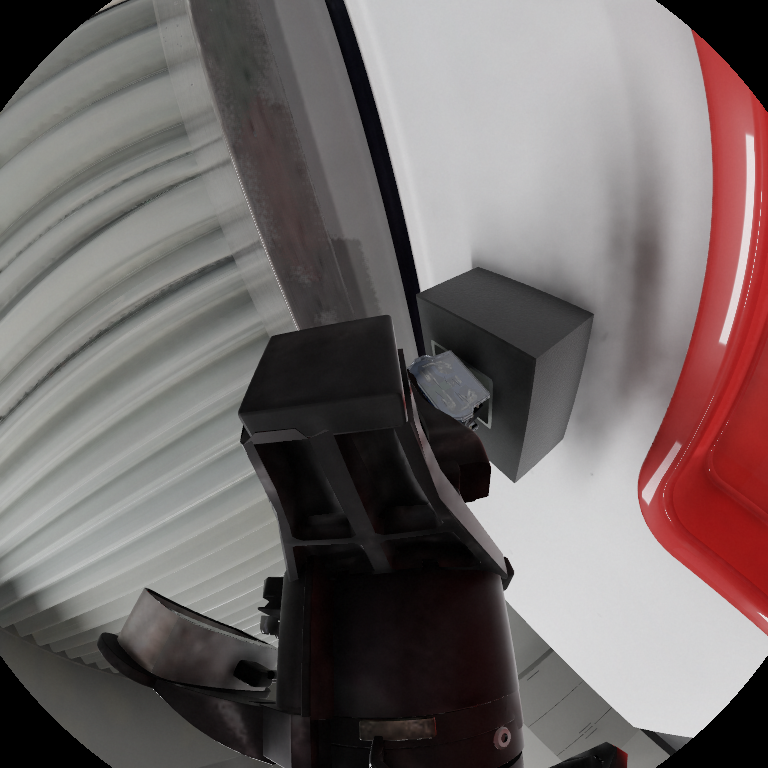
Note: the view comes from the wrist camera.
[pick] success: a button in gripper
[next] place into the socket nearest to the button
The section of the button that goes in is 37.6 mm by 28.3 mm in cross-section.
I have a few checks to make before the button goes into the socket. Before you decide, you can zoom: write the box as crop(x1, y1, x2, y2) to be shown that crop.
crop(400, 330, 570, 500)
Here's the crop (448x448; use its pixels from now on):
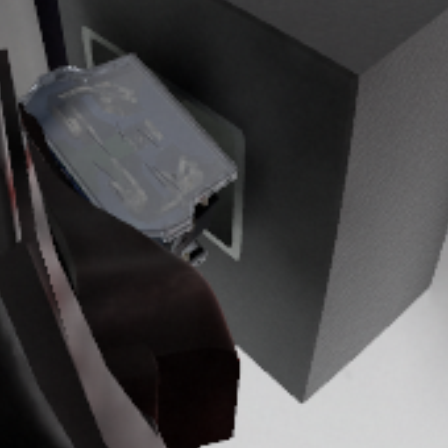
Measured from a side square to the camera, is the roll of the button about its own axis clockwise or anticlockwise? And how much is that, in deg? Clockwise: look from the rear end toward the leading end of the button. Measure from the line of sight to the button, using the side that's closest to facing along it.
28° anticlockwise
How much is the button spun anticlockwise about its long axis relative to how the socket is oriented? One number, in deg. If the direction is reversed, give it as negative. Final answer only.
-13
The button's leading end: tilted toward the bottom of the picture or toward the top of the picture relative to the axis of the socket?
Down
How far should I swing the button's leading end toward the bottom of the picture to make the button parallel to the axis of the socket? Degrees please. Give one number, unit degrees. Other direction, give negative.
-6
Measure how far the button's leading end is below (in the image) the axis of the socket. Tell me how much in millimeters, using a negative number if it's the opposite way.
+4
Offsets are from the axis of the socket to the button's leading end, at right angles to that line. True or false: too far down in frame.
True
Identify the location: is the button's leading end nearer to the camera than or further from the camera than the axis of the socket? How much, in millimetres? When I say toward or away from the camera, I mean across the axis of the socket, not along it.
8 mm nearer
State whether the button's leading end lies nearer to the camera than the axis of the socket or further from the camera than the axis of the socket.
Nearer
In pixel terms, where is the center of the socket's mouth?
(161, 141)
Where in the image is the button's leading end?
(172, 158)
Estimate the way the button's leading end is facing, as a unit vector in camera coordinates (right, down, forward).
[0.88, -0.39, 0.26]
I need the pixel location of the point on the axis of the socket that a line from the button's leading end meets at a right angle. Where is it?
(145, 151)
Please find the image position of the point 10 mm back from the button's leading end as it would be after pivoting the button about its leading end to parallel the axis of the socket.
(129, 186)
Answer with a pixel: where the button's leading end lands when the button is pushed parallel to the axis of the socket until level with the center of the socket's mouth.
(187, 148)
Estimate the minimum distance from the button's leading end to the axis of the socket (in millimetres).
8
